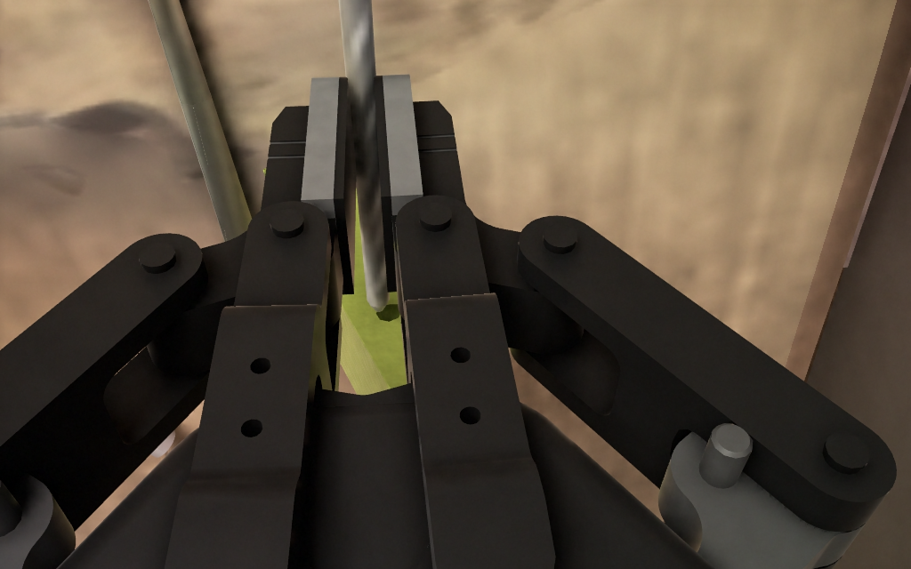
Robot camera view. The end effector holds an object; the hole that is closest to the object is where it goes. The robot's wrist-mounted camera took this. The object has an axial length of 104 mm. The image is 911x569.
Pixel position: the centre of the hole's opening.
[389, 312]
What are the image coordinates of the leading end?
[379, 308]
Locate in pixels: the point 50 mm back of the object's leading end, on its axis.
[365, 128]
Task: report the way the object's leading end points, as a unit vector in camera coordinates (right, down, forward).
[-0.01, 0.72, 0.70]
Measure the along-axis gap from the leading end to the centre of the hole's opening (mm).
1.3 mm
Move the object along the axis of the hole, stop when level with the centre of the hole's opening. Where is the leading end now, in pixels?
[379, 312]
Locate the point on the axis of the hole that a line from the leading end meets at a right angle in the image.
[388, 308]
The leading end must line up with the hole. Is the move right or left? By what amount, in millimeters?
Right, 2.1 mm
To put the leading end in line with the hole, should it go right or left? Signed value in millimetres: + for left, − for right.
-2.1
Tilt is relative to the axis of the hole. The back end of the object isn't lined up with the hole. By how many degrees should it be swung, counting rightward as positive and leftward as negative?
-5°
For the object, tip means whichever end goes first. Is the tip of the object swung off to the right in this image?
No.
